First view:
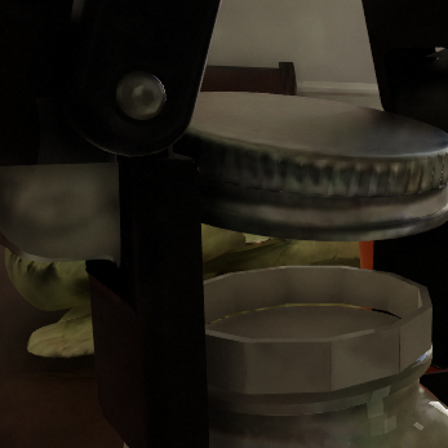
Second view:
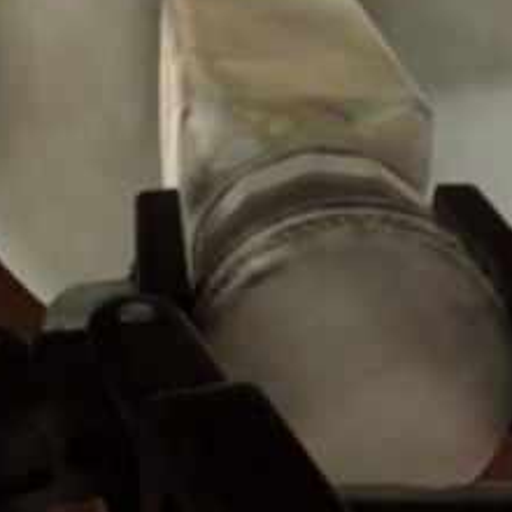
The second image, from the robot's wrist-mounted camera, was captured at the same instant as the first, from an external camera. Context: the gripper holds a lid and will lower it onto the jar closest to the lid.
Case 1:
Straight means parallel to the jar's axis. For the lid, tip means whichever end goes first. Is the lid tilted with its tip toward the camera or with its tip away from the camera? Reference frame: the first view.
It's tilted 9° with its tip away from the camera.

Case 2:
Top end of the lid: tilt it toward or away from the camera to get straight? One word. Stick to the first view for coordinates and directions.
away

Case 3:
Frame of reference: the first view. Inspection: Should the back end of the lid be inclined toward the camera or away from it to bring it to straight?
The back end should be inclined 9° away from the camera.

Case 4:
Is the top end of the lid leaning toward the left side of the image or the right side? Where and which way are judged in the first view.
Right side
